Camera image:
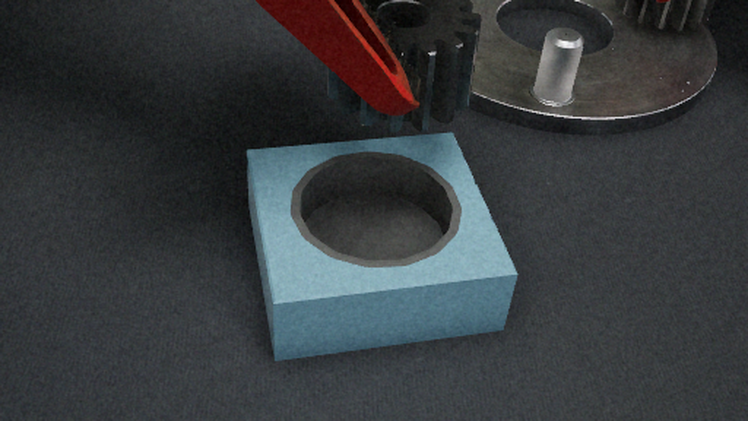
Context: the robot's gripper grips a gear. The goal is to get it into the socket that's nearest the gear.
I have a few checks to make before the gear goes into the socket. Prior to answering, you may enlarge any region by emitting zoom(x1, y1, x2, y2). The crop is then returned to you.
zoom(200, 0, 600, 400)
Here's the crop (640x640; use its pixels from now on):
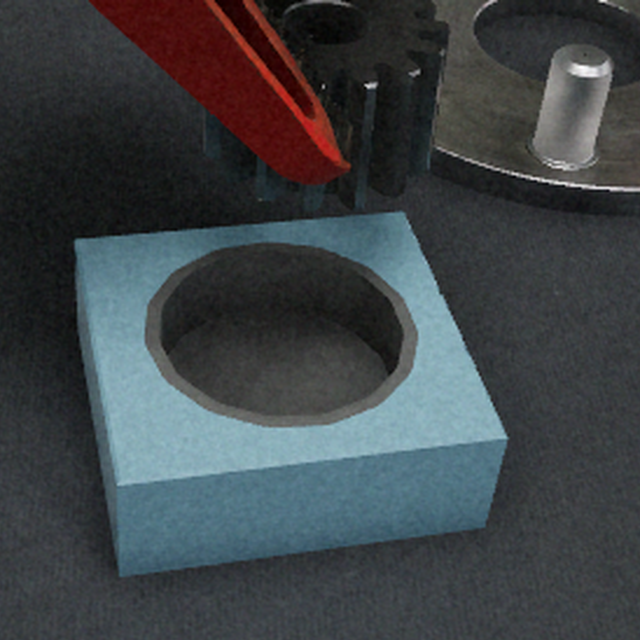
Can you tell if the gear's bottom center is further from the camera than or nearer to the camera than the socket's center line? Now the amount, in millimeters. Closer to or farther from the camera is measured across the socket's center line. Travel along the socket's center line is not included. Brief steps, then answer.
Bottom at x=317, y=144, socket at x=281, y=328
Gap along the axis ≈ 25.5 mm
Pushed straight in, it lands at x=306, y=251
Its miss has a component of 78.6 px further from the camera
Scale that way ≈ 3.41 px/mm
Offset = 78.6 / 3.41 = 23.0 mm
So: further, 23.0 mm
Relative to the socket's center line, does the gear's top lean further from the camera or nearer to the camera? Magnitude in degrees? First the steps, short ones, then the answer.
If it were straight, the gear would be seen about 56° from end-on
It's seen about 56° from end-on
Its top leans 56 - 56 = 0°
So: 0 degrees
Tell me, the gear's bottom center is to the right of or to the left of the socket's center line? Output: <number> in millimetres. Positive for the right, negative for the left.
3.4
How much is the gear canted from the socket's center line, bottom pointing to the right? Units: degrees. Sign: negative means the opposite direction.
1
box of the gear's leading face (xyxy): [203, 82, 431, 212]
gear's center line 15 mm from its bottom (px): x=323, y=72
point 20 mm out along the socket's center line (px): x=289, y=243
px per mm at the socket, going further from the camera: 3.6
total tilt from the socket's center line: 1 degree
